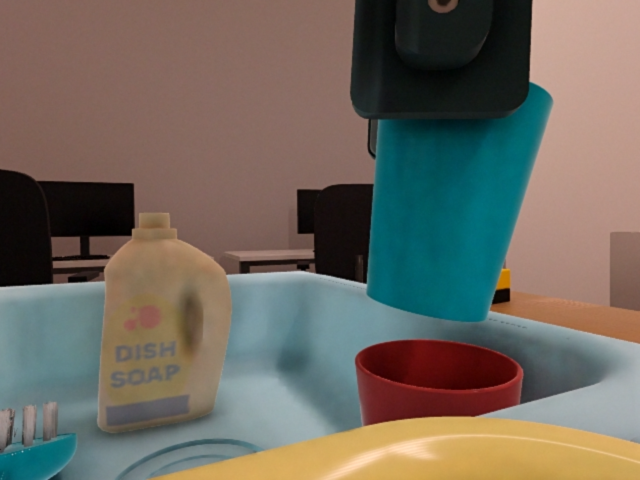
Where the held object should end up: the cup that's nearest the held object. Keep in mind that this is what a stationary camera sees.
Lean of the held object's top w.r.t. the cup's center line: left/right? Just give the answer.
Right
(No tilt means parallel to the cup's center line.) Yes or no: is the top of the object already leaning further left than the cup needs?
no
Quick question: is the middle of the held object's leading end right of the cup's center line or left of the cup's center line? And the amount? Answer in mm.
Left, 2 mm
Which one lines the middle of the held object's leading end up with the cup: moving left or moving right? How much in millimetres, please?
Right, 2 mm
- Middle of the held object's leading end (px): [424, 304]
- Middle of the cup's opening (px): [434, 360]
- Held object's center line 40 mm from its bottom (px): [451, 153]
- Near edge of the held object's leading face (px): [423, 315]
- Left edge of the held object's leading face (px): [366, 292]
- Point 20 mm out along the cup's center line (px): [433, 284]
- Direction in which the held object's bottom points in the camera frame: [-0.16, 0.98, 0.05]
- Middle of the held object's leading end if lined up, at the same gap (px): [433, 304]
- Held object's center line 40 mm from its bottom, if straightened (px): [423, 152]
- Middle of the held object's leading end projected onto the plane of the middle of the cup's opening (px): [424, 359]
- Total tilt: 10.3°
